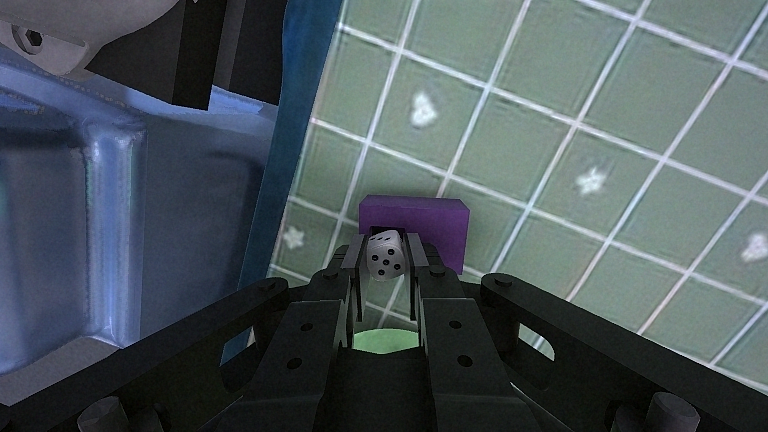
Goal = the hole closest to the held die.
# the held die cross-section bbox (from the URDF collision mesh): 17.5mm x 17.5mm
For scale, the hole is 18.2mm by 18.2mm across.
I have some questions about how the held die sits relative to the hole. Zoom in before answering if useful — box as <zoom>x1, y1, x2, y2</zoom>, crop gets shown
<zoom>320, 190, 420, 290</zoom>
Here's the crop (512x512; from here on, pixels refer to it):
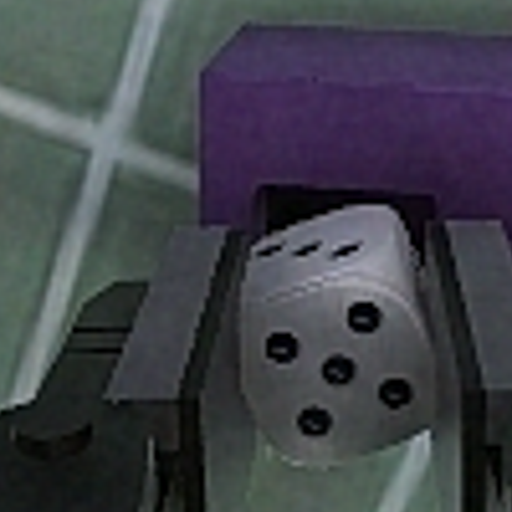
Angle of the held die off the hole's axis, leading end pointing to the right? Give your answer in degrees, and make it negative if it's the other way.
-5
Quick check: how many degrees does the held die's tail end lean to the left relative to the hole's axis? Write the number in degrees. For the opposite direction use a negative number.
-5
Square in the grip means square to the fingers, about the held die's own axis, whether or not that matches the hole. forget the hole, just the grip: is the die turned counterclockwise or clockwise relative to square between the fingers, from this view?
counterclockwise
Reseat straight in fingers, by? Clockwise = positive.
+20°
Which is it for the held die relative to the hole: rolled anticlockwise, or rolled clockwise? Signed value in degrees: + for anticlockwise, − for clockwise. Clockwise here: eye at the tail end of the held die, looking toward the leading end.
24
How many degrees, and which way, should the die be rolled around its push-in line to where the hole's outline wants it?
24° clockwise.
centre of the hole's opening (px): (341, 276)
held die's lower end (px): (340, 295)
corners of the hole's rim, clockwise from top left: (253, 183), (438, 194), (428, 366), (249, 353)
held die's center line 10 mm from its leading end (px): (339, 336)
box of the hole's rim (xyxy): [249, 183, 438, 366]
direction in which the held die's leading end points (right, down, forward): [0.01, -0.26, 0.96]
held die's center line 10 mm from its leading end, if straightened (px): (330, 336)
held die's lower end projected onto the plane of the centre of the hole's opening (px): (341, 290)
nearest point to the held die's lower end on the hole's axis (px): (340, 280)
